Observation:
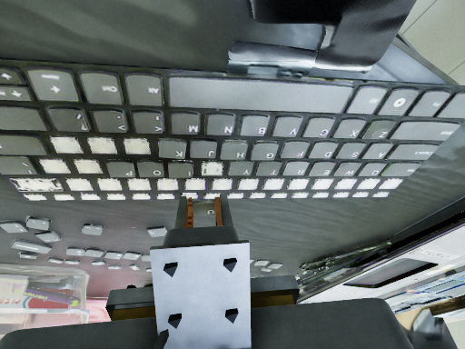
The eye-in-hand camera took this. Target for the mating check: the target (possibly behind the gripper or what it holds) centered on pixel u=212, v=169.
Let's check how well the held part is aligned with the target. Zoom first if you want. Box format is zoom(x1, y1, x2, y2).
zoom(170, 120, 270, 220)
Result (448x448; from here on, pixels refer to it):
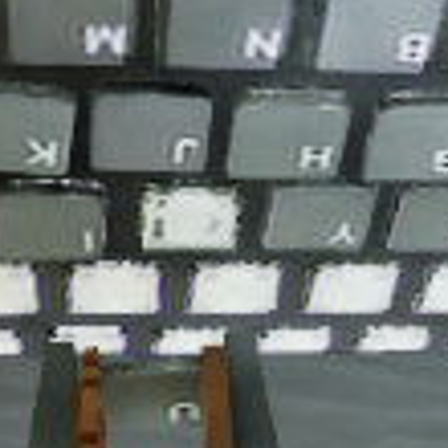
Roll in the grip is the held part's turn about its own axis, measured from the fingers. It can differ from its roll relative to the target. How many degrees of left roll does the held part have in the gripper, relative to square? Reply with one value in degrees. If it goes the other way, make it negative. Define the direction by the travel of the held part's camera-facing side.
-1
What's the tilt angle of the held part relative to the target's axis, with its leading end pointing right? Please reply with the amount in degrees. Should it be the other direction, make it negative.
0
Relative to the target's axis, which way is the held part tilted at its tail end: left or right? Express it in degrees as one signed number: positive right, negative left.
0
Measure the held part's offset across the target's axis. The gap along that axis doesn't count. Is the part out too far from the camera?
Yes
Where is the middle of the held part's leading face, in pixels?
[152, 389]
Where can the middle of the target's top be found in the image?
[192, 223]
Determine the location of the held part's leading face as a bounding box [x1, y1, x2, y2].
[92, 356, 209, 420]
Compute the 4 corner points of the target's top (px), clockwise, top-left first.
[145, 193], [243, 193], [235, 250], [142, 250]
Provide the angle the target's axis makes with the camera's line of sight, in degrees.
52
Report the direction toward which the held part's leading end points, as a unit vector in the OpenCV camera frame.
[-0.09, -0.80, 0.60]
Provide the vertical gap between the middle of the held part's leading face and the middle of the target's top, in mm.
24.8
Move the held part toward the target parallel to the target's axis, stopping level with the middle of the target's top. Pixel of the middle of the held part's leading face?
[147, 244]
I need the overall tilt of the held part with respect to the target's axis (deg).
0
